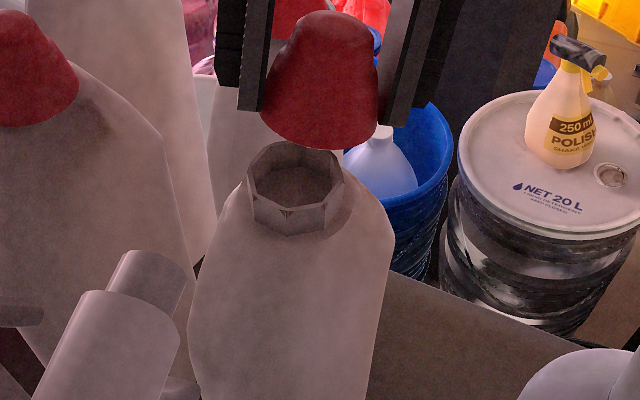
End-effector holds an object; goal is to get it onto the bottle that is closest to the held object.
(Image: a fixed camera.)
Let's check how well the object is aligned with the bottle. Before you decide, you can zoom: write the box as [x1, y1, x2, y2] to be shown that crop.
[100, 0, 430, 330]
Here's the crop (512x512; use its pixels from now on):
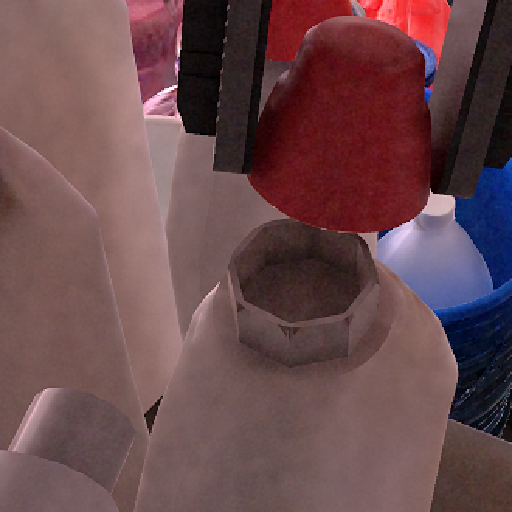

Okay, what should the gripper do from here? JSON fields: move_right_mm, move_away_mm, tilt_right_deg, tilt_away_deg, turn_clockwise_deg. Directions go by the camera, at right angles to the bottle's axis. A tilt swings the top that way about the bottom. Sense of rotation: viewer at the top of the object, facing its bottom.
{"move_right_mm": -6.2, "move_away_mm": -13.8, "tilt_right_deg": -10, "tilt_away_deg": -8, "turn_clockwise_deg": 0}
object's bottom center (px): (336, 177)
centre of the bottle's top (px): (302, 269)
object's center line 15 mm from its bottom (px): (352, 107)
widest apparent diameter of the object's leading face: 189 px
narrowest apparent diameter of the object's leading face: 107 px
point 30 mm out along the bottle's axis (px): (300, 145)
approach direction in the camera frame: [-0.02, 0.64, 0.77]
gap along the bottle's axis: 10.2 mm
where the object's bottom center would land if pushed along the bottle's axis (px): (335, 216)
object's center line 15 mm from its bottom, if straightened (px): (338, 113)
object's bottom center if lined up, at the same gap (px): (302, 230)
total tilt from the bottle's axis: 13°
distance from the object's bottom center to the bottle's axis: 15.1 mm
